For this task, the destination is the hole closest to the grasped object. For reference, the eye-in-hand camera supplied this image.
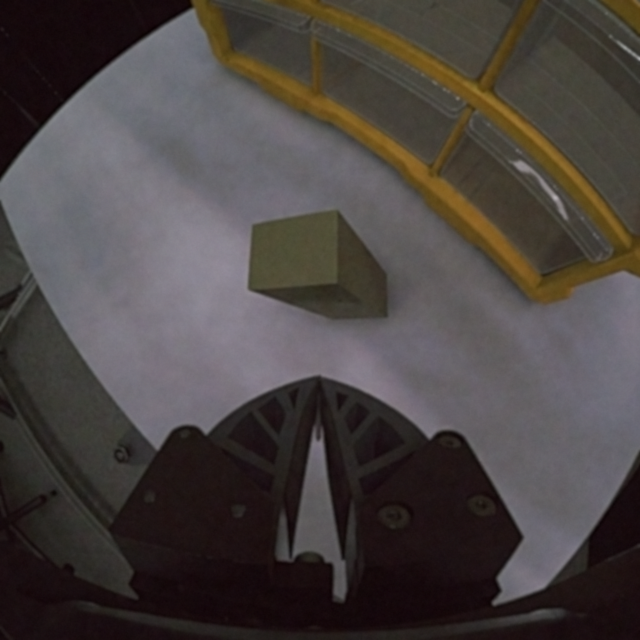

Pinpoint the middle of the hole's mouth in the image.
(325, 289)

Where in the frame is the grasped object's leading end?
(319, 378)

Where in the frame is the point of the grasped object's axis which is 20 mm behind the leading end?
(318, 429)

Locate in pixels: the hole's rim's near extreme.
(325, 287)

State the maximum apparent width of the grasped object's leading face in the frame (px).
15 px

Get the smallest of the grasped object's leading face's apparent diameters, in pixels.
1 px

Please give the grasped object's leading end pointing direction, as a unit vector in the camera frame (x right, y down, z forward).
[0.02, -0.99, 0.12]

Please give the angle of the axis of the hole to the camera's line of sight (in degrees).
78°

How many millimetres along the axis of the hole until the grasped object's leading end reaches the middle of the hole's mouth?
35.5 mm

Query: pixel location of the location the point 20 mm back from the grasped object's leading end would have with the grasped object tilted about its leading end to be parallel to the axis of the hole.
(318, 429)

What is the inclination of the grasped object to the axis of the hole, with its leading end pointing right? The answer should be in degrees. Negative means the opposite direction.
0

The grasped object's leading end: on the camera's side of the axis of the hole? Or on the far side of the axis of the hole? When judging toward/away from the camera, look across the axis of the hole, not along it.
Camera's side

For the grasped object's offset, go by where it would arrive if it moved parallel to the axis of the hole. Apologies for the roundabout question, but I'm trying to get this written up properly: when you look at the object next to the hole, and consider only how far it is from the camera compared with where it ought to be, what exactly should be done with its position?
Move it farther from the camera

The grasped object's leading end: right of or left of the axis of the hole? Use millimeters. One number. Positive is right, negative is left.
-1.9
